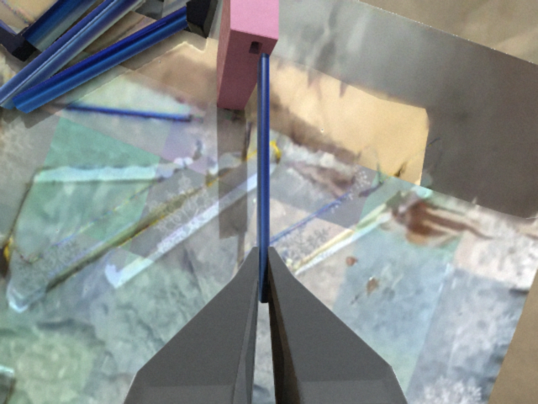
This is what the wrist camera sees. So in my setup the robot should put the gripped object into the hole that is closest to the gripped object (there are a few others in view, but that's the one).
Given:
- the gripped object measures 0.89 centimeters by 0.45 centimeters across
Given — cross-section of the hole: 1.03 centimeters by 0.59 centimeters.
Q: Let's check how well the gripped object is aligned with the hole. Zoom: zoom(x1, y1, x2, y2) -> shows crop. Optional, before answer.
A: zoom(220, 10, 330, 120)
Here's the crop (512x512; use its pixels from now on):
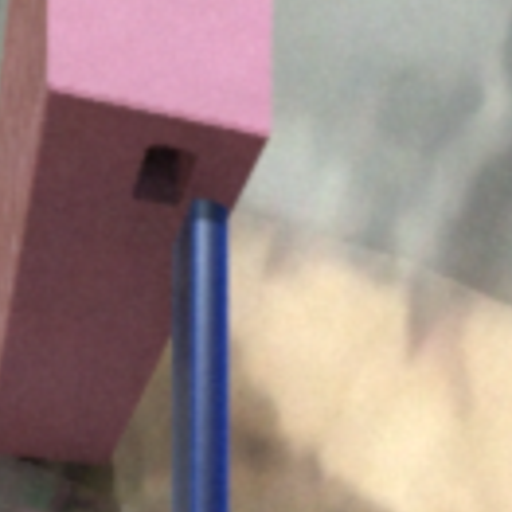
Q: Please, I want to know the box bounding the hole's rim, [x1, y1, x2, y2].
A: [130, 142, 200, 207]
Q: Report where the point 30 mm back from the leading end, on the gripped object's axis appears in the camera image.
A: (199, 471)
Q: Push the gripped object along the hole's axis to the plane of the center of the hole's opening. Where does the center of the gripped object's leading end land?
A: (200, 187)
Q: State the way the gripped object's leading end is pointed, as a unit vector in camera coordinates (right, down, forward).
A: [0.00, -1.00, 0.08]
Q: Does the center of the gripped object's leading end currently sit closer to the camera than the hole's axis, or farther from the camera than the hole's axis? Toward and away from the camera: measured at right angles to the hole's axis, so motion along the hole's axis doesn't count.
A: Farther
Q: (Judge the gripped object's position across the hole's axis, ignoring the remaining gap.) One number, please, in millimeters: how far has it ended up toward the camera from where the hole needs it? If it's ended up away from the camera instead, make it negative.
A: -1.7 mm
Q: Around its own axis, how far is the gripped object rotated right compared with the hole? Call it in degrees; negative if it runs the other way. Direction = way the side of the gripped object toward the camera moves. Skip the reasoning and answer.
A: 3
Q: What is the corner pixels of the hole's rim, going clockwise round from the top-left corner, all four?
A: (149, 142), (200, 152), (177, 207), (130, 198)
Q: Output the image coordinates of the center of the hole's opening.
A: (164, 176)
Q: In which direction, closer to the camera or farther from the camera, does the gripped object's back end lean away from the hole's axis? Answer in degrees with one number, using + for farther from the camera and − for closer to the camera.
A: -6
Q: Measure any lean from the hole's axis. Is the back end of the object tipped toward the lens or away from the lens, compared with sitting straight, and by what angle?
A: Toward the lens, 6°
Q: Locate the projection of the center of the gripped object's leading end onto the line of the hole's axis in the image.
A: (164, 215)
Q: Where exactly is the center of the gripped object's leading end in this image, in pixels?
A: (200, 225)
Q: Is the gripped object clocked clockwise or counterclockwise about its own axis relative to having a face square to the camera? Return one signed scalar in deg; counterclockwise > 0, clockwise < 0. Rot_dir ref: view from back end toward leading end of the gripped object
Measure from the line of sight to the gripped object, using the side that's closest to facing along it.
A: -18
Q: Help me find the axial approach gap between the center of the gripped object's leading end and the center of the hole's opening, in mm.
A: 4.5 mm
